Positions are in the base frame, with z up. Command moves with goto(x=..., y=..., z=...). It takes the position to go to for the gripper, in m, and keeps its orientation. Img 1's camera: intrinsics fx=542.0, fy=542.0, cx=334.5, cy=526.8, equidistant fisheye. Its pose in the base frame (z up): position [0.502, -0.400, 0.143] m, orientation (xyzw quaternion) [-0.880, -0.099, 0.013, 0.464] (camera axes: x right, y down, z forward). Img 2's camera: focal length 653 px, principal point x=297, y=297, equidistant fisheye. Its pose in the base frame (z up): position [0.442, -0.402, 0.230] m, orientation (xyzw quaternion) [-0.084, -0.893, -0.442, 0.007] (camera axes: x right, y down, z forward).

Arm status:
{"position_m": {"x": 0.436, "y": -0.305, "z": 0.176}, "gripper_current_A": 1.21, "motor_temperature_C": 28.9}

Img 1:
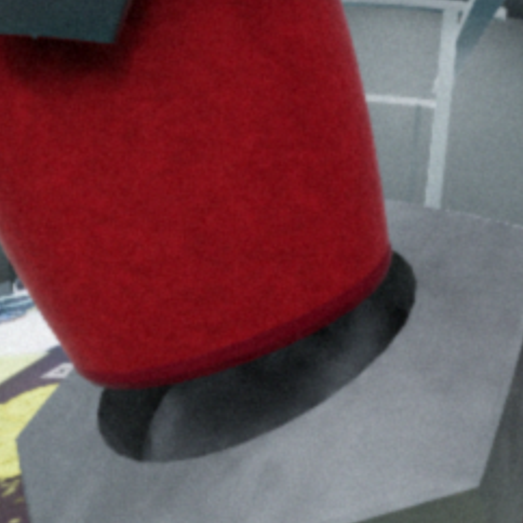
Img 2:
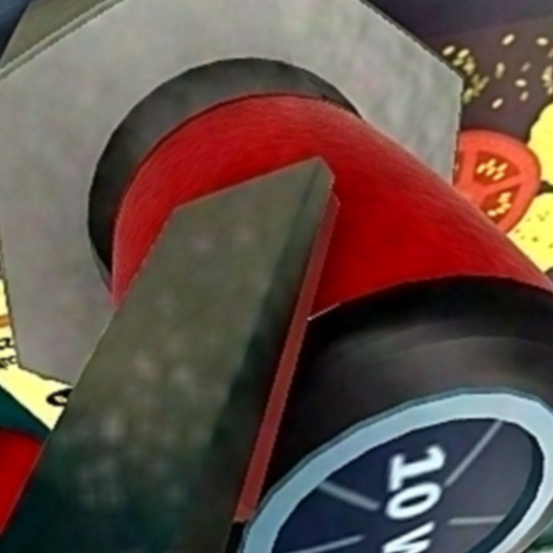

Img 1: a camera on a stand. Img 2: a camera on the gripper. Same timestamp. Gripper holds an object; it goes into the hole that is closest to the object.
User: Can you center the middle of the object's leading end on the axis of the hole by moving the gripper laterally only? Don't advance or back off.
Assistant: goto(x=0.438, y=-0.310, z=0.175)
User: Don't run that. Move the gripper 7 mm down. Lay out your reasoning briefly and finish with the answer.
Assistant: Now at {"x": 0.436, "y": -0.305, "z": 0.176}
Move by {"x": 0.000, "y": 0.000, "z": -0.007}
x: 0.436 + 0.000 = 0.436
y: -0.305 + 0.000 = -0.305
z: 0.176 - 0.007 = 0.169
Final answer: goto(x=0.436, y=-0.305, z=0.169)
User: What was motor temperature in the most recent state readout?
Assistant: 28.9 C
